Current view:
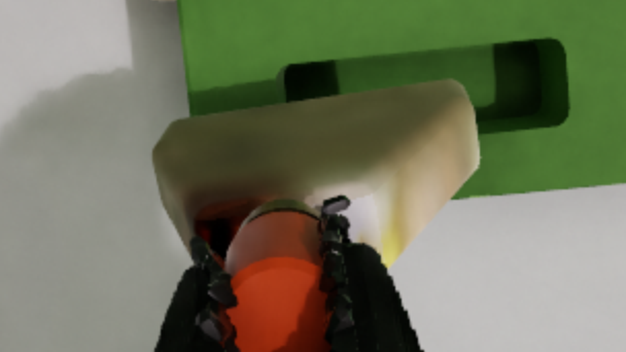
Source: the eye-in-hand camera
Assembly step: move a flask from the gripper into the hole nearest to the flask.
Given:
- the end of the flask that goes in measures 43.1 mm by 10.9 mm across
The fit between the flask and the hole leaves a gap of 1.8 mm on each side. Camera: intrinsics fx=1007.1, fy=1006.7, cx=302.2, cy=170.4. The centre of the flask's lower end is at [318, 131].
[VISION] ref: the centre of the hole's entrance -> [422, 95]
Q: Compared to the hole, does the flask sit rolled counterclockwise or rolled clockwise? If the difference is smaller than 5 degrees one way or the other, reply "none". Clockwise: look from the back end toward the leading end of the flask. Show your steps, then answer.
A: Across its leading end, its midline runs from [176, 152] to [466, 110]
Matched to the hole, that would run from [174, 143] to [466, 119]
So it's rolled about 3° counterclockwise
Final answer: none
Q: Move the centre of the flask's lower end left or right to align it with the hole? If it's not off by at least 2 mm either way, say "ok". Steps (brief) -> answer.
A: Leading end at [318, 131], hole at [422, 95]
Gap along the axis ≈ 20.0 mm
Pushed straight in, it lands at [320, 120]
Its miss has a component of 101.1 px left
Scale that way ≈ 6.18 px/mm
Offset = 101.1 / 6.18 = 16.4 mm
Final answer: right
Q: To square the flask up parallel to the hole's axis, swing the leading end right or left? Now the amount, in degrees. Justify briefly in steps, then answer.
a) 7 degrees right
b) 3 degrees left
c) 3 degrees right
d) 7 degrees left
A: Leading end at [318, 131]
50 mm back along its center line: [275, 276]
If it were straight, that would be at [305, 180]
The difference has a component of 30.9 px left
At about 10.53 px/mm, that's 30.9 / 10.53 = 2.9 mm
Its back end leans asin(2.9 / 50) = 3° that way, so its leading end points right
Final answer: b
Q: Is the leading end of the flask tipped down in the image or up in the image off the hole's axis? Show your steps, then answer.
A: Leading end at [318, 131]
50 mm back along its center line: [275, 276]
If it were straight, that would be at [305, 180]
The difference has a component of 99.0 px down in the image
At about 10.37 px/mm, that's 99.0 / 10.37 = 9.5 mm
Its back end leans asin(9.5 / 50) = 11° that way, so its leading end points up in the image
Final answer: up
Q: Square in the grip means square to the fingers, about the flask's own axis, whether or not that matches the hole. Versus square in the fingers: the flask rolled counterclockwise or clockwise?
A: counterclockwise
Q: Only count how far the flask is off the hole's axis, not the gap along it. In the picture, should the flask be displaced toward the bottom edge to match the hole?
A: No
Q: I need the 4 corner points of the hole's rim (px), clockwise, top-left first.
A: [274, 65], [564, 36], [571, 125], [283, 153]
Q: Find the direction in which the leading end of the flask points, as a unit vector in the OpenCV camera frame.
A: [0.10, -0.32, 0.94]
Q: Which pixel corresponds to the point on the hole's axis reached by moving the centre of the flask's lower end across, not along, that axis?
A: [433, 103]
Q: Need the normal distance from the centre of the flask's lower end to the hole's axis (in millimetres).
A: 16.8 mm
